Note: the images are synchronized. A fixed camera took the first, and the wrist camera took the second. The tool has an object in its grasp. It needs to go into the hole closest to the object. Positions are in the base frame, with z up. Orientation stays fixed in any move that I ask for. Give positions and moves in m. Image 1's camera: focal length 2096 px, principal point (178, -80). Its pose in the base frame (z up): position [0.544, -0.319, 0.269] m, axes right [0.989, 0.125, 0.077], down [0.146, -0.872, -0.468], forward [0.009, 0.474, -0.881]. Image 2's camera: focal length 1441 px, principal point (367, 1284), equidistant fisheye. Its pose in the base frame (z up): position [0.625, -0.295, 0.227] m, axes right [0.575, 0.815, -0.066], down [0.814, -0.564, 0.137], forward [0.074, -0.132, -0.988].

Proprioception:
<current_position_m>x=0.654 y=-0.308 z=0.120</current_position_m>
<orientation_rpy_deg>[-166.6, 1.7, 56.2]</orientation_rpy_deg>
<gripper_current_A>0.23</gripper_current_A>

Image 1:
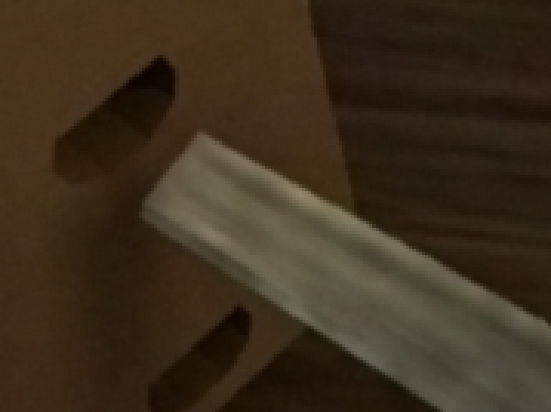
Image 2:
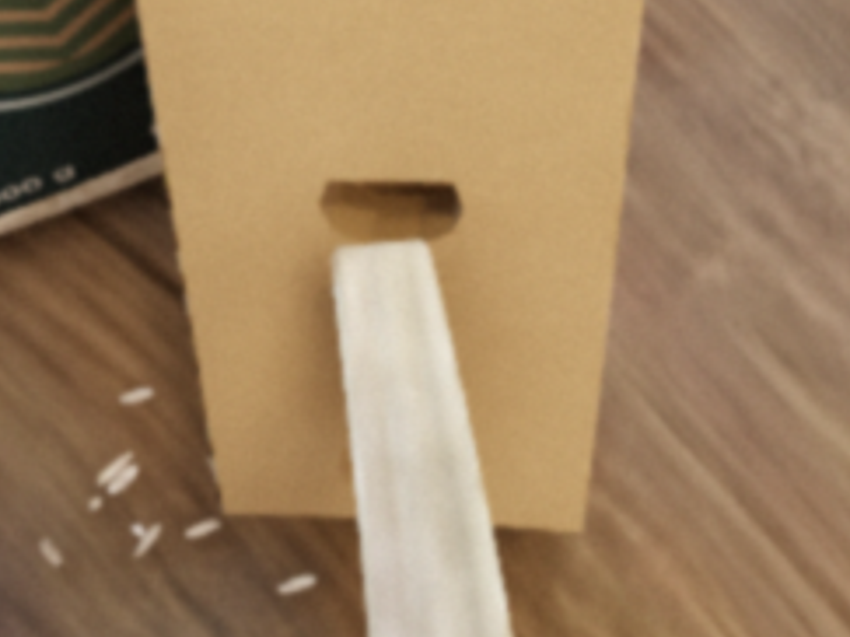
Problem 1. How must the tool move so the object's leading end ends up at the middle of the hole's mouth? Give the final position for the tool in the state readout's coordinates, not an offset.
x=0.649 y=-0.303 z=0.117
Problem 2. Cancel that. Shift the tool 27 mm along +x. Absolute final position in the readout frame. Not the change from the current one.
x=0.681 y=-0.308 z=0.120
